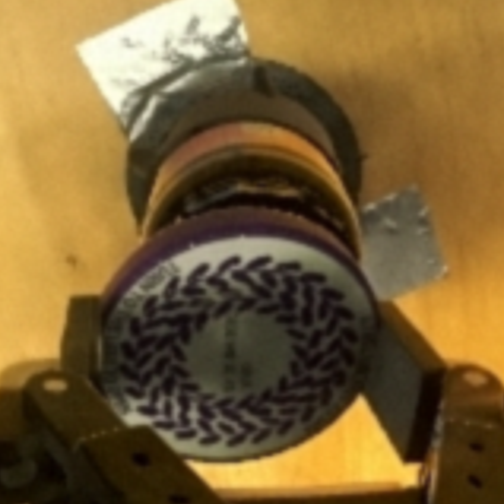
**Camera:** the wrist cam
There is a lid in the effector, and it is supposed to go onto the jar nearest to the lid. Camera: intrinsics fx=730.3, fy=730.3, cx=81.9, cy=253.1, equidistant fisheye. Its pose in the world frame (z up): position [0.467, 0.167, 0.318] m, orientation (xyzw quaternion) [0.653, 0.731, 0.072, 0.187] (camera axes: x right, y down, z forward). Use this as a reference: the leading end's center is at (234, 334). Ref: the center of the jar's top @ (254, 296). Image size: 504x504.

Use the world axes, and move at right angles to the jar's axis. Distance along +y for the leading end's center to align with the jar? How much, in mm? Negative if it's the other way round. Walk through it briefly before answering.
Move right ≈ 5.7 mm, along [-0.22, 0.98, 0.00]
Move to the far side ≈ 4.6 mm, along [0.98, 0.22, 0.00]
y: 5.7 × 0.98 + 4.6 × 0.22 = 6.6 mm
Final answer: 6.6
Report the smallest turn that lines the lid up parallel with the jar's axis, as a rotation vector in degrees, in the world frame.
[9, -8, 0]
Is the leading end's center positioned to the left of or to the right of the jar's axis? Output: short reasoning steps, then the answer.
Leading end at (234, 334), jar at (254, 296)
Gap along the axis ≈ 31.3 mm
Pushed straight on, it lands at (232, 282)
Its miss has a component of 20.9 px left
Scale that way ≈ 3.65 px/mm
Offset = 20.9 / 3.65 = 5.7 mm
Final answer: Left
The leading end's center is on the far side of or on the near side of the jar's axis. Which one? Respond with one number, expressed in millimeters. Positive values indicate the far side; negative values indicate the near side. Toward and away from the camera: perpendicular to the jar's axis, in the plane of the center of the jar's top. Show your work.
Leading end at (234, 334), jar at (254, 296)
Gap along the axis ≈ 31.3 mm
Pushed straight on, it lands at (232, 282)
Its miss has a component of 15.5 px to the near side
Scale that way ≈ 3.38 px/mm
Offset = 15.5 / 3.38 = 4.6 mm
Final answer: -4.6
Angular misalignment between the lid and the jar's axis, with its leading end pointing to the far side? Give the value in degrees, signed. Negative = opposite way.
-10
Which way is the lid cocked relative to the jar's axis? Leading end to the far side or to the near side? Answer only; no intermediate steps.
Near side
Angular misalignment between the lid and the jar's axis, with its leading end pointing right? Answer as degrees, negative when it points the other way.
-7
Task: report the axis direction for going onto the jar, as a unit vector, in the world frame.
[0.00, 0.00, -1.00]
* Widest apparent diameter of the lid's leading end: 280 px
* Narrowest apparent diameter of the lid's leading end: 227 px
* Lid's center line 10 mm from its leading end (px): (240, 360)
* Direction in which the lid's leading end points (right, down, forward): [0.03, -0.49, 0.87]
